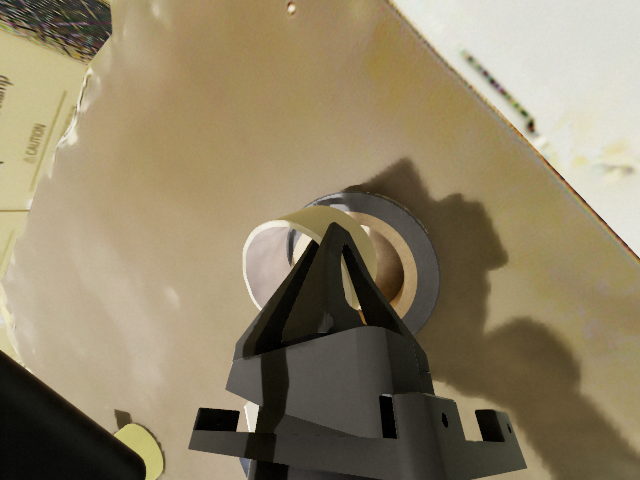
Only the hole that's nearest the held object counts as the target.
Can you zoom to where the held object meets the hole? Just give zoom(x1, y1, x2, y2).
zoom(190, 70, 470, 350)
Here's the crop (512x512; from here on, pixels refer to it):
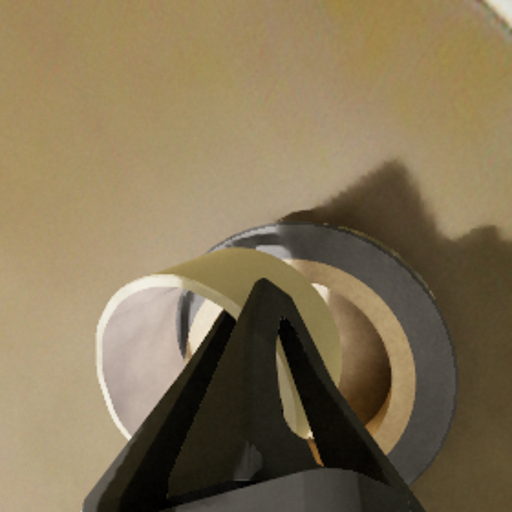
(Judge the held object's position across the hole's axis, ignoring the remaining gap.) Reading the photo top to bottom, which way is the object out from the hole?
Toward the top
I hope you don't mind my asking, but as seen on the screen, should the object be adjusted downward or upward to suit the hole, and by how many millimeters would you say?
Downward, 17.1 mm
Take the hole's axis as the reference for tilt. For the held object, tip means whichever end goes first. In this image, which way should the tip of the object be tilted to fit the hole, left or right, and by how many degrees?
Left, 10 degrees
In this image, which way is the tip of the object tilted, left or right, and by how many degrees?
Right, 10 degrees
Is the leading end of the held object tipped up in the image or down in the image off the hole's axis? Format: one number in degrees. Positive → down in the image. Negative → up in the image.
-9
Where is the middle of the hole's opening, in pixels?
(290, 376)
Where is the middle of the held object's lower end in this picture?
(247, 343)
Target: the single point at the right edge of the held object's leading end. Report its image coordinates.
(342, 360)
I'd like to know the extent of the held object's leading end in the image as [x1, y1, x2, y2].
[169, 247, 342, 430]
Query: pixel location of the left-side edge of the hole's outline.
(202, 366)
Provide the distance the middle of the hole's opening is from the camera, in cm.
20.9 cm
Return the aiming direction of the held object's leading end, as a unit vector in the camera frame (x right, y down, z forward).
[0.50, -0.30, 0.81]
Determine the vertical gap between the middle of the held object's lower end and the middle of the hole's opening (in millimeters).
14.2 mm
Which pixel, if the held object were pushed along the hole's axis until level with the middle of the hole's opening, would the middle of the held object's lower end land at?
(257, 336)
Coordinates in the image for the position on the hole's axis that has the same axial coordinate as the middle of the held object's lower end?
(282, 386)
